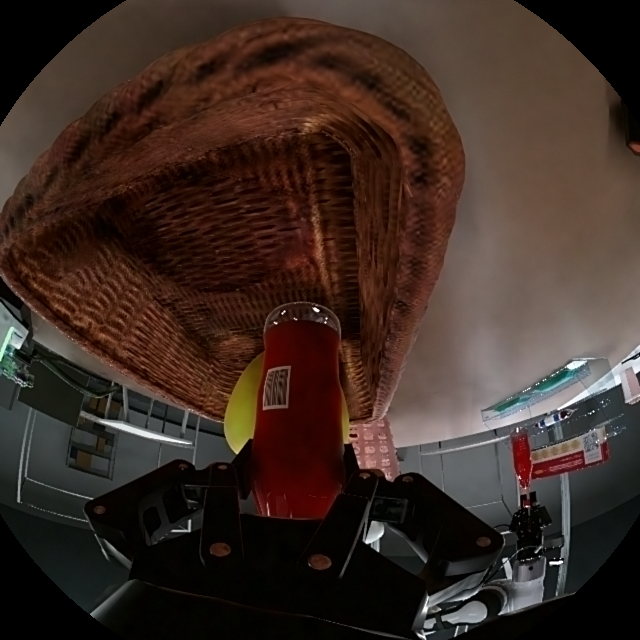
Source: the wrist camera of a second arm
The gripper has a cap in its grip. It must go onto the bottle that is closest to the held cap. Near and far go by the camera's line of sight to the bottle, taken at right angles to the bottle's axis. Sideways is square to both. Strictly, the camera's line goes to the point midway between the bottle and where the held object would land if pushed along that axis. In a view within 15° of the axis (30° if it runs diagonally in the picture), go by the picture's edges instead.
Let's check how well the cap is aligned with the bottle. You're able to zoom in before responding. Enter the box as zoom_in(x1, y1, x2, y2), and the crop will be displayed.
zoom_in(490, 460, 590, 560)
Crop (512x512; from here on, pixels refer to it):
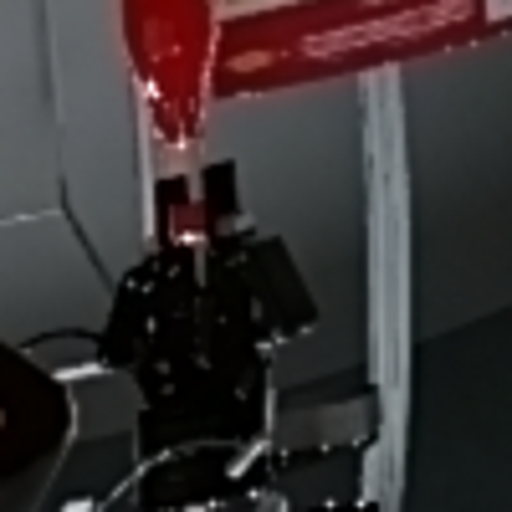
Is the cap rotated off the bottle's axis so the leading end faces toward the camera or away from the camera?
away
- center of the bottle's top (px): (181, 170)
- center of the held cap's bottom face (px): (195, 202)
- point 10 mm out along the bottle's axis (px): (182, 188)
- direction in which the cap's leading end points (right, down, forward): [0.22, -0.72, 0.66]
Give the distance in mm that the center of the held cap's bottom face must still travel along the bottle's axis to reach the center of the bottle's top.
Unclear at this size: roughly 0 to 53 mm. A closer look would settle it.
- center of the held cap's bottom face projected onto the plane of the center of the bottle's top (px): (194, 169)
